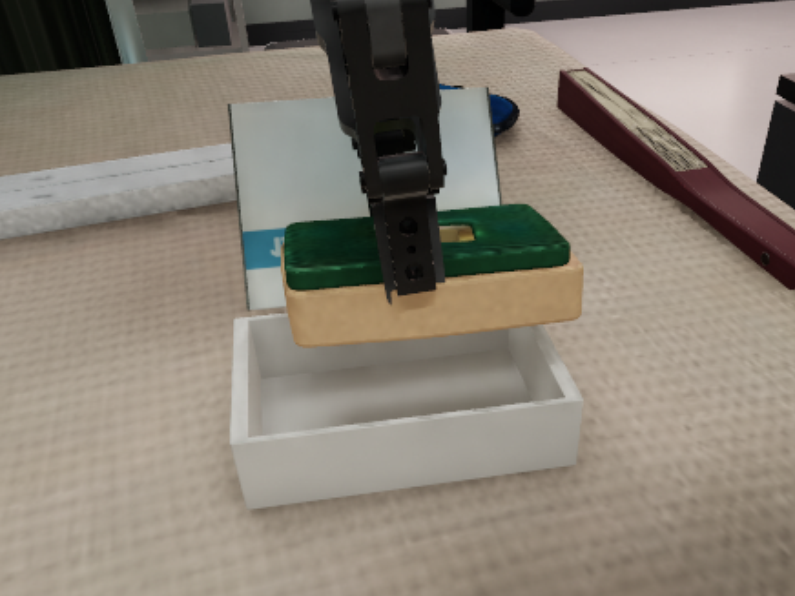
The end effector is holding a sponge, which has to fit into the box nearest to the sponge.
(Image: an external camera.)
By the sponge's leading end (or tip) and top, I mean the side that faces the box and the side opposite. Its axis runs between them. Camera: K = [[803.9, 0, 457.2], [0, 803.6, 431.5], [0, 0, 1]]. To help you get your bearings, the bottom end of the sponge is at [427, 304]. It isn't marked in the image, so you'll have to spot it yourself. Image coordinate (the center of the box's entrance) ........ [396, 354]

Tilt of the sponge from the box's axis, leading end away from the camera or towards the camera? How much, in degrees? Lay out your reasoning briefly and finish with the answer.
Leading end at [427, 304]
10 mm back along its center line: [425, 281]
If it were straight, that would be at [426, 283]
The difference has a component of 1.9 px away from the camera
At about 1.22 px/mm, that's 1.9 / 1.22 = 1.6 mm
Its top leans asin(1.6 / 10) = 9° that way, so its leading end points towards the camera
Answer: Towards, 9°
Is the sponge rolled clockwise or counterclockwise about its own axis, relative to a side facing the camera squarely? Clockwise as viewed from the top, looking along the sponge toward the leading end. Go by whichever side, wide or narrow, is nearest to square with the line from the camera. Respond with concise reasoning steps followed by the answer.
Across its leading end, its midline runs from [286, 318] to [561, 291]
Square to the camera, that would run from [288, 312] to [565, 296]
So it's rolled about 6° counterclockwise
Answer: Counterclockwise
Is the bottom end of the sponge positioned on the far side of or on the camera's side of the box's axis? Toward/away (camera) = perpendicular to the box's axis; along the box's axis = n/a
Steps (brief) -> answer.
Leading end at [427, 304], box at [396, 354]
Gap along the axis ≈ 21.1 mm
Pushed straight in, it lands at [429, 347]
Its miss has a component of 5.2 px away from the camera
Scale that way ≈ 1.31 px/mm
Offset = 5.2 / 1.31 = 4.0 mm
Answer: Far side
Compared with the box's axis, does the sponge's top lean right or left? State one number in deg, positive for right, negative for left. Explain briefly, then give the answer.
Leading end at [427, 304]
10 mm back along its center line: [425, 281]
If it were straight, that would be at [426, 283]
The difference has a component of 0.4 px left
At about 2.48 px/mm, that's 0.4 / 2.48 = 0.2 mm
Its top leans asin(0.2 / 10) = 1° that way, so its leading end points right
Answer: -1
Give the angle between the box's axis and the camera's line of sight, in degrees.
56°
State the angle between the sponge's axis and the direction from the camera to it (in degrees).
69°
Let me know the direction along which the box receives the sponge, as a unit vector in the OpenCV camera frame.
[0.01, 0.77, 0.64]
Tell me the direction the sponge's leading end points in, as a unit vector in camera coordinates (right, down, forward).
[0.04, 0.86, 0.51]
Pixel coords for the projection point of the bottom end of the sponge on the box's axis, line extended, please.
[393, 311]
